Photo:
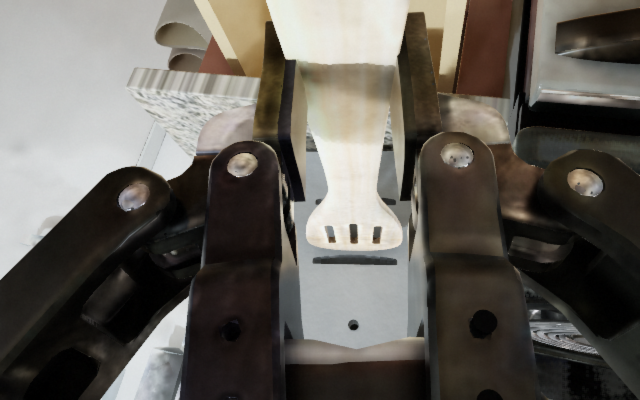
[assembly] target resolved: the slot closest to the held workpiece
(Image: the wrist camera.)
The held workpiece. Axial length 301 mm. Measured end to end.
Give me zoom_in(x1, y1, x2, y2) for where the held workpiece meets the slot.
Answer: zoom_in(250, 40, 500, 290)
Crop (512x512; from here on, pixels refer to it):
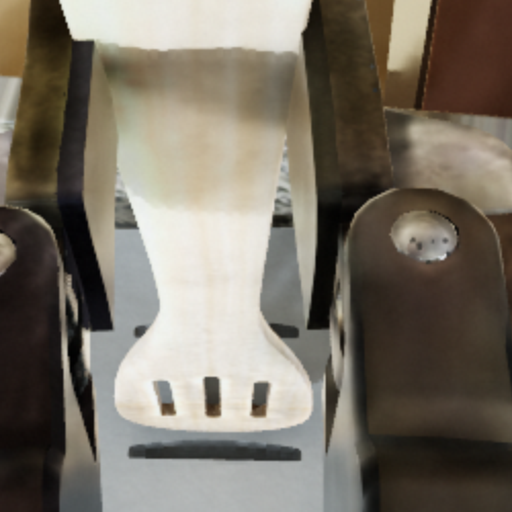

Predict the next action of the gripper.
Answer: Swing the held workpiece's rear end 5.0° up in the image, pivoting on its leading end. Move the held workpiece 0.0075 m down in the image. Then push it straight in.

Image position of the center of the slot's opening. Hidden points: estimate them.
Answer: (213, 449)

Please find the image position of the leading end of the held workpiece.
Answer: (213, 426)

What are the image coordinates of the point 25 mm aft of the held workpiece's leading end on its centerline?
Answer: (213, 411)

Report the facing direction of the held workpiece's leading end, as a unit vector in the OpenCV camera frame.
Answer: [0.08, 0.29, 0.95]

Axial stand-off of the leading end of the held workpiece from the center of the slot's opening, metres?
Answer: Can't tell exactly from nearly end-on: probably 0.0000 to 0.0060 m. A side view would help.

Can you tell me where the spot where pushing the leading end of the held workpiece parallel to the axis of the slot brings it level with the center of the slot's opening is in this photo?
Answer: (214, 427)

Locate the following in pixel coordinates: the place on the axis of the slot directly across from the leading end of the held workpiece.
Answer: (213, 448)

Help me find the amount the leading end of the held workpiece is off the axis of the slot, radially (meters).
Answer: 0.0075
